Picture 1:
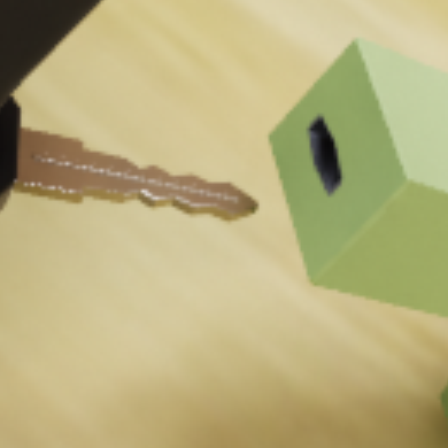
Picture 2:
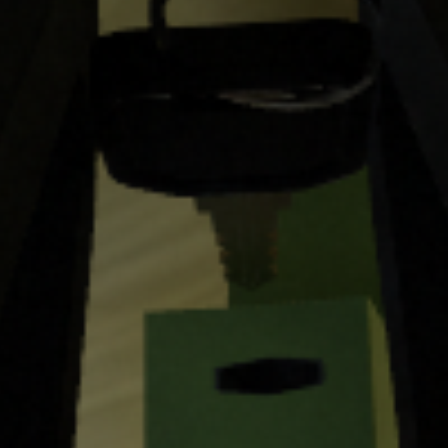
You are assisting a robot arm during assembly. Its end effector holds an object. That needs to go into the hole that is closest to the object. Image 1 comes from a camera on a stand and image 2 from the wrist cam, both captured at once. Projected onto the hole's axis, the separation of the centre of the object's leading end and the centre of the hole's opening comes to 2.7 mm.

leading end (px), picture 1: [256, 207]
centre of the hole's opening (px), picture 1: [324, 154]
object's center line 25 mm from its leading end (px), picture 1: [8, 156]
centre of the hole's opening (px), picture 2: [269, 376]
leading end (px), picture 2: [251, 283]
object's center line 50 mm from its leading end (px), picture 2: [223, 3]
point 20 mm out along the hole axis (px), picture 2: [232, 346]
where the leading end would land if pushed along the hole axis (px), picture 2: [256, 288]
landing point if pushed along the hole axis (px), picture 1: [277, 213]

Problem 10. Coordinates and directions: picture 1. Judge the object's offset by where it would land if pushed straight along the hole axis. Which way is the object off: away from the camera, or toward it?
away

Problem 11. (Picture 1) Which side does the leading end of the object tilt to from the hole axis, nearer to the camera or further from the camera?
nearer

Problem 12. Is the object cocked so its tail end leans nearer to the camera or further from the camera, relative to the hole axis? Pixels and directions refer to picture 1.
further

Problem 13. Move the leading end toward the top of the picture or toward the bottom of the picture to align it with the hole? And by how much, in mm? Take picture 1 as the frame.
up, 7 mm

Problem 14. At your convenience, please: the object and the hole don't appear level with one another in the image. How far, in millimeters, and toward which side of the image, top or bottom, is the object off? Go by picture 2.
Toward the top, 9 mm

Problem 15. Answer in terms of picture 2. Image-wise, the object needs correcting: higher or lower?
Lower
